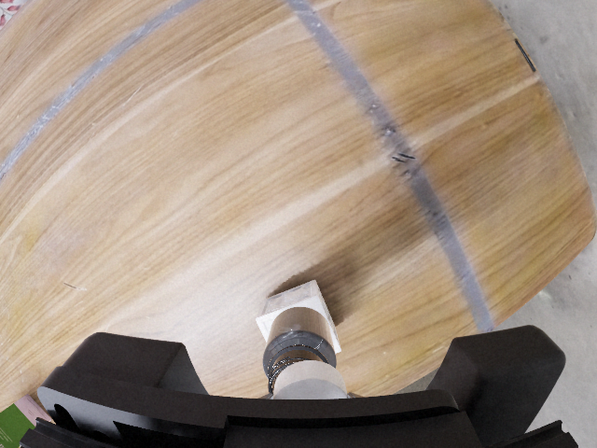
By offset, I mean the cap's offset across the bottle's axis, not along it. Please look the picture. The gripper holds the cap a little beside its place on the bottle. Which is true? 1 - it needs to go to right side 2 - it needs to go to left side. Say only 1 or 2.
2
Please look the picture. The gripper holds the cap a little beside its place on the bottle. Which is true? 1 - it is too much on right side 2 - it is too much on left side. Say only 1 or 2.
1
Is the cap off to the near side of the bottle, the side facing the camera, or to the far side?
near
